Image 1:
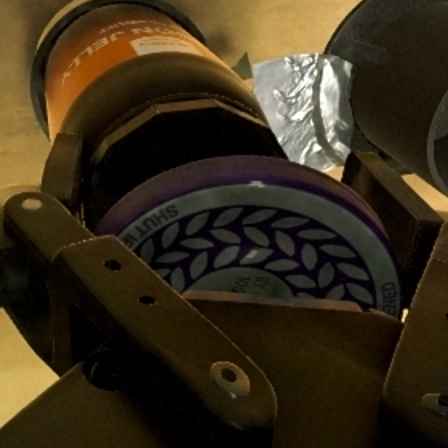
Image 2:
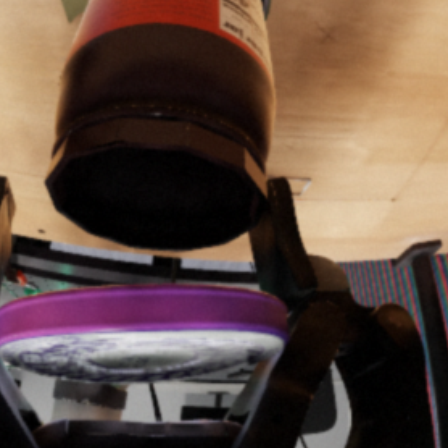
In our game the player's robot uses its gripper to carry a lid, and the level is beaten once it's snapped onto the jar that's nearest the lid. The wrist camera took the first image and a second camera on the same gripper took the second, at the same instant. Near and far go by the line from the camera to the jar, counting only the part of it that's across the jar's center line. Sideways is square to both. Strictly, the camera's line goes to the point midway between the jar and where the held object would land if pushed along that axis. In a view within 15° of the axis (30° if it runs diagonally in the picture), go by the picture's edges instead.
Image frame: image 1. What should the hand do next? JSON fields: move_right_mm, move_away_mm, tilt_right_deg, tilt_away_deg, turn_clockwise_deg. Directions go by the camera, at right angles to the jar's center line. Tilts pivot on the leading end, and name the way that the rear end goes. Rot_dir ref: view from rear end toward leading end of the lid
{"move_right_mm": 0.8, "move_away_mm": -0.2, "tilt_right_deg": 9, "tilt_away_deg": 1, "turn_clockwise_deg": 0}
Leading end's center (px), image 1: (231, 291)
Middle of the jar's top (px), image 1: (191, 210)
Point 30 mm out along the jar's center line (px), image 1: (227, 276)
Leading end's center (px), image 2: (140, 333)
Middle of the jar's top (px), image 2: (153, 208)
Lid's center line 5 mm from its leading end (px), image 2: (141, 353)
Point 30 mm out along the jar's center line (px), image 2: (140, 314)
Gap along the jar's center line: 35 mm
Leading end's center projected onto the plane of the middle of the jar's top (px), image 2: (155, 207)
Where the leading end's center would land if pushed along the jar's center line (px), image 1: (189, 212)
